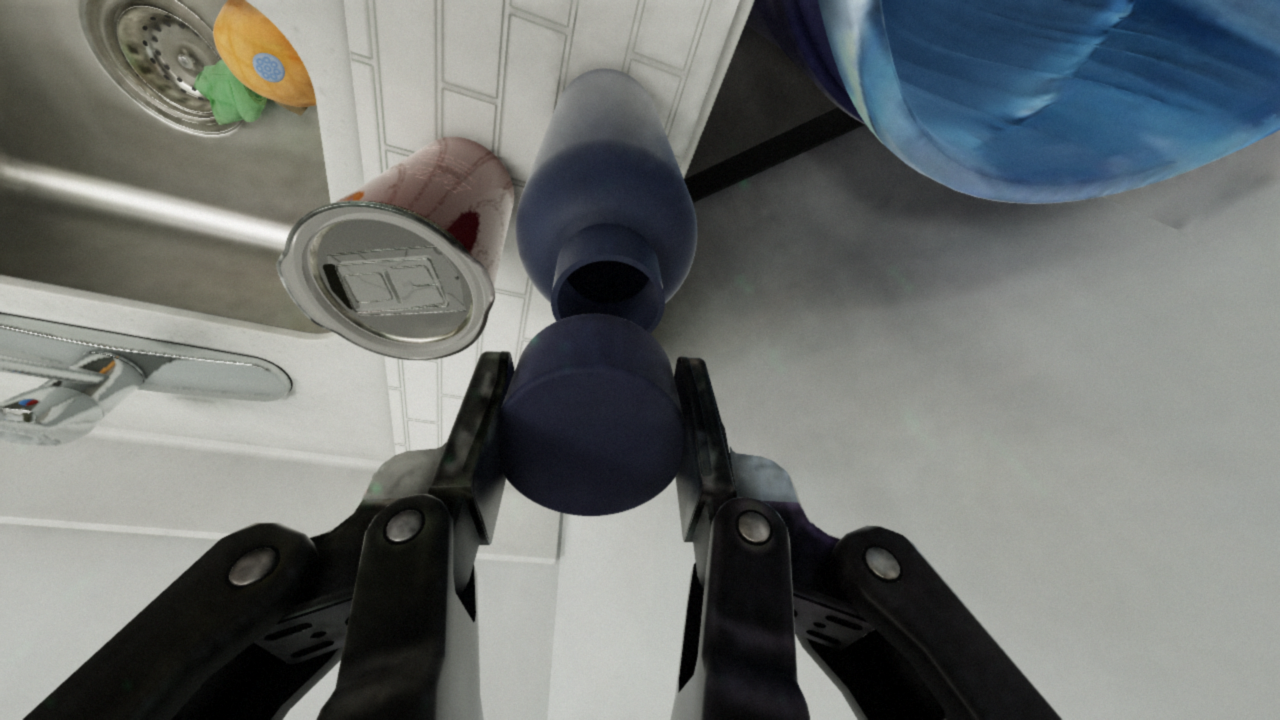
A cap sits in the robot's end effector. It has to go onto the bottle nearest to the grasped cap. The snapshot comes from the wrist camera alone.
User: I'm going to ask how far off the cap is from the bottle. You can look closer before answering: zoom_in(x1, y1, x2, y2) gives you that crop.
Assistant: zoom_in(390, 220, 740, 570)
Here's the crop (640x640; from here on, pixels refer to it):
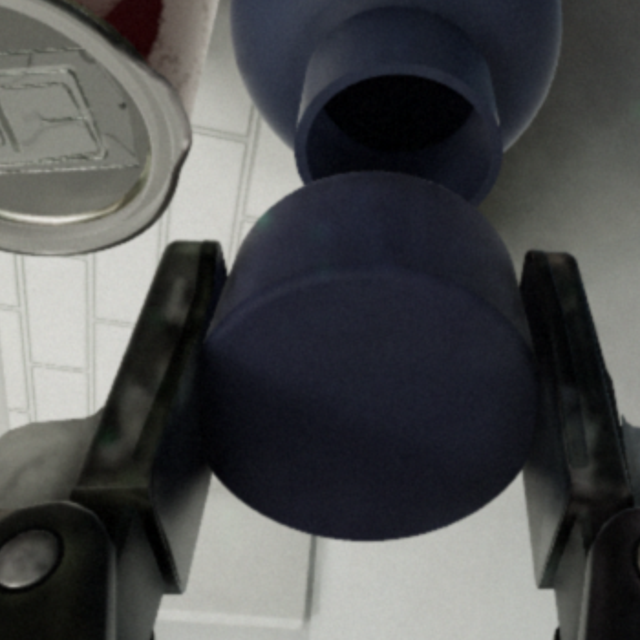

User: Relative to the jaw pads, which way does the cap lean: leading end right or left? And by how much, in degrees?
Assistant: 0°

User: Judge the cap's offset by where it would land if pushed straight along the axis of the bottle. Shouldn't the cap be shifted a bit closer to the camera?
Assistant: Yes

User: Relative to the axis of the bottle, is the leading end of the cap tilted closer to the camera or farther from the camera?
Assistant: Farther

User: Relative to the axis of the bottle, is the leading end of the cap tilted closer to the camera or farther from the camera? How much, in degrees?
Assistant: 13° farther

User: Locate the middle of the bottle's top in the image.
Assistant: (399, 157)

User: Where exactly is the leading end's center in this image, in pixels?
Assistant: (376, 299)

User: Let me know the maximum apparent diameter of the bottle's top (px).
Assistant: 210

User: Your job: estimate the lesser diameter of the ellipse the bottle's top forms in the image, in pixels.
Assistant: 172

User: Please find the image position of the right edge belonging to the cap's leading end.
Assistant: (516, 300)

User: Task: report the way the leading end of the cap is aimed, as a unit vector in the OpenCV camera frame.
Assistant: [-0.06, -0.49, 0.87]

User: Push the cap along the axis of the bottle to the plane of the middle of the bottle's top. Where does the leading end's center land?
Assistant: (378, 178)

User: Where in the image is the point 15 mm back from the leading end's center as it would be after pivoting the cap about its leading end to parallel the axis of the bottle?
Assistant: (374, 378)

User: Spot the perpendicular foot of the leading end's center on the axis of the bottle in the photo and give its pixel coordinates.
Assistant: (400, 276)

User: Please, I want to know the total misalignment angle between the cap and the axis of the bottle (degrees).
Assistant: 13
